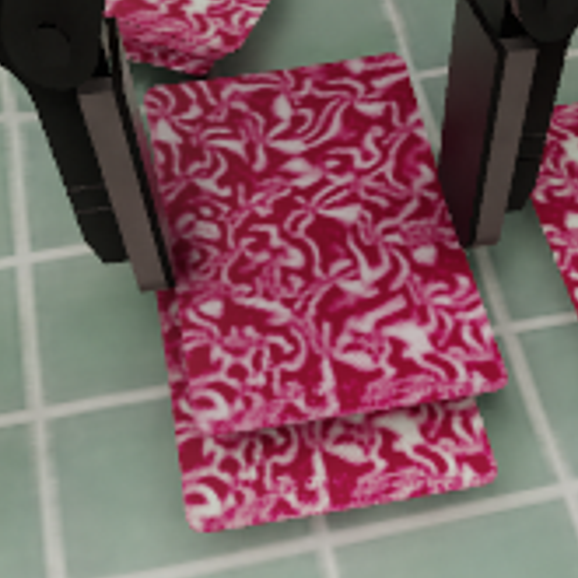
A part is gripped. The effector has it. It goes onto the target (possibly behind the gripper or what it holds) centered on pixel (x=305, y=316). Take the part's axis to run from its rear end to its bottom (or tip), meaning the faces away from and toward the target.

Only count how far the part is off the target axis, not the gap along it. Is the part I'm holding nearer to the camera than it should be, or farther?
It's farther than it should be.
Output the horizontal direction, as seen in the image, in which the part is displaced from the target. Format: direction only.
right
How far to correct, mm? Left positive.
2.4 mm
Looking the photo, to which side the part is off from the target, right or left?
Right
